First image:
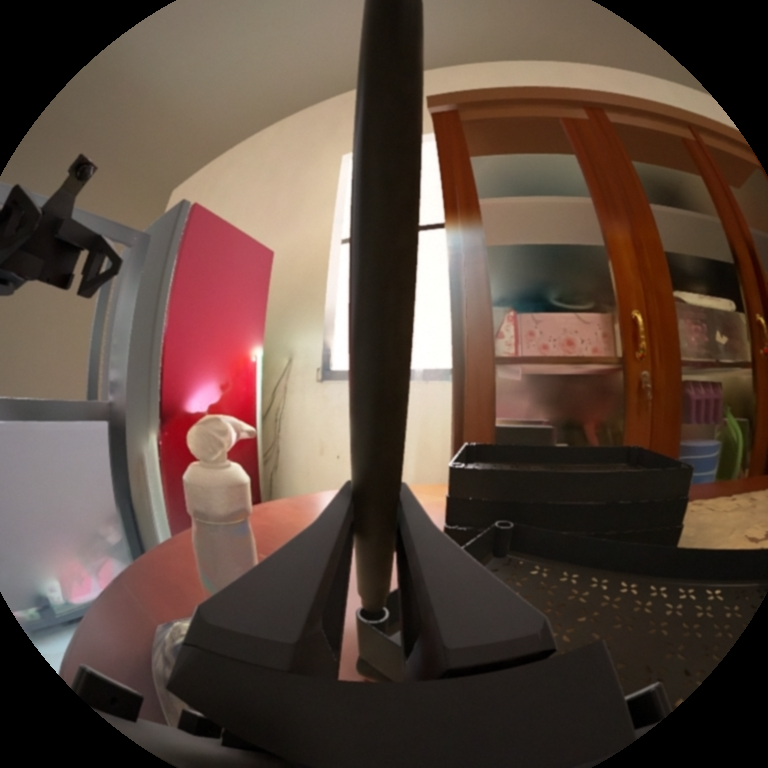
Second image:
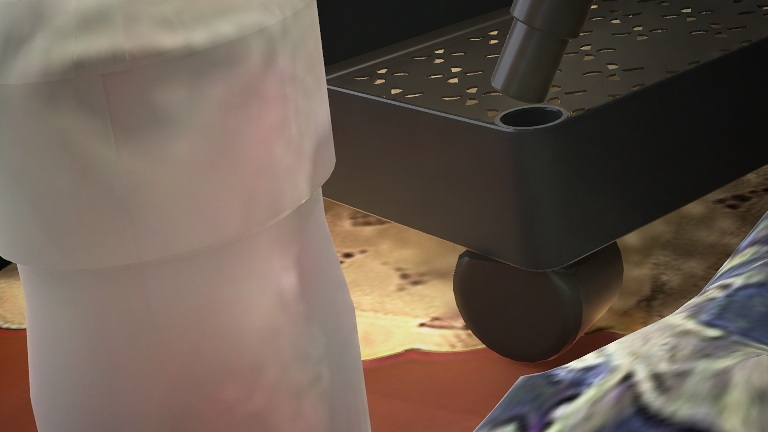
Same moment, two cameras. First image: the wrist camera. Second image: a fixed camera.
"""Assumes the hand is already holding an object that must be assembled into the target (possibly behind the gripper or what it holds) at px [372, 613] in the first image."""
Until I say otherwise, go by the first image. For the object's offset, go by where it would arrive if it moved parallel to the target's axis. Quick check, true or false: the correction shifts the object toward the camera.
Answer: True

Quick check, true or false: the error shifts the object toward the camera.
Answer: False

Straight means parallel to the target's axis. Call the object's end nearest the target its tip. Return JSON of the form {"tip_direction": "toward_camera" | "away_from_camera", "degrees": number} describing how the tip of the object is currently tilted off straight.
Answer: {"tip_direction": "away_from_camera", "degrees": 26}

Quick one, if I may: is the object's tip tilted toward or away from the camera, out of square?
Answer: Away

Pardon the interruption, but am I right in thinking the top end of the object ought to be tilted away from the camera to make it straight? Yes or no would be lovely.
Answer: Yes
